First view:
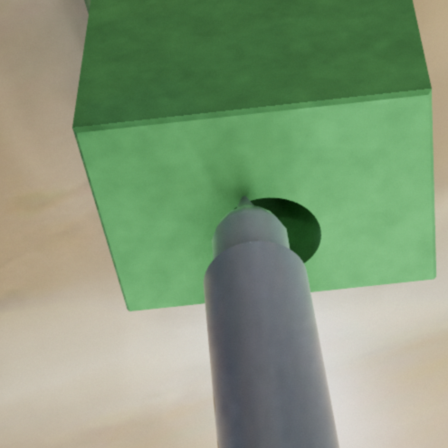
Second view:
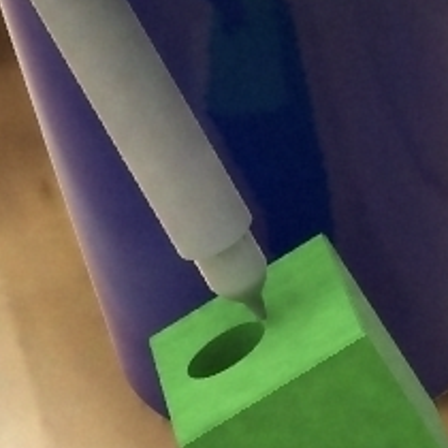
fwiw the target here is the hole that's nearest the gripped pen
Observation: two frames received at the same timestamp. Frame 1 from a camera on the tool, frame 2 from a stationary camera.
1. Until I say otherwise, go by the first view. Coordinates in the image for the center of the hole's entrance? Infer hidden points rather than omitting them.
(269,236)

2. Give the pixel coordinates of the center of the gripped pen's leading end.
(244,198)

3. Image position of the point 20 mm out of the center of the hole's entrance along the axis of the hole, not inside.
(275,359)

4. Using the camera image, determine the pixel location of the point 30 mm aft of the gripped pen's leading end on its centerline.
(269,379)

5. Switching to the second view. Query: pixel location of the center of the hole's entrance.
(226,350)

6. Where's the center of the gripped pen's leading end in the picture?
(264,318)

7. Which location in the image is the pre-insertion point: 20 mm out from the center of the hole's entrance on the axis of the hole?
(152,238)

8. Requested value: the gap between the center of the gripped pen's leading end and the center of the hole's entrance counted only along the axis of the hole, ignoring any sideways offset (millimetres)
0.2 mm

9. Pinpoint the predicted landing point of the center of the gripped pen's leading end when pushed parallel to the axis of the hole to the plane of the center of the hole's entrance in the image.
(264,319)

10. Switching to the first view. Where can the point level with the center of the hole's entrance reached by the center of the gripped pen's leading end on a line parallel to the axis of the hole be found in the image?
(244,197)

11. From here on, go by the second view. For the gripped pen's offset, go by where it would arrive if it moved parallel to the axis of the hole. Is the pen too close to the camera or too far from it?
Too far

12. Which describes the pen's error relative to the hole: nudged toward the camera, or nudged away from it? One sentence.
It's nudged away from the camera.

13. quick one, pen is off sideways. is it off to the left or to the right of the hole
to the right

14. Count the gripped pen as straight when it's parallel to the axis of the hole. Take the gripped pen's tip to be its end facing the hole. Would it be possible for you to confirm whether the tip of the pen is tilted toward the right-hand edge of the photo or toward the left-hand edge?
It is tilted toward the left-hand edge.

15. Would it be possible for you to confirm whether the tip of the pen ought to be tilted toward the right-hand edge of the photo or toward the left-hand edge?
It ought to be tilted toward the right-hand edge.

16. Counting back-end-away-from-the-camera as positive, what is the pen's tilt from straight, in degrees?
-5 degrees

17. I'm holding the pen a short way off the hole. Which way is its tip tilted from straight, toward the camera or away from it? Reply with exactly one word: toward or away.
away

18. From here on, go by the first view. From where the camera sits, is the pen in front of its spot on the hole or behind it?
in front
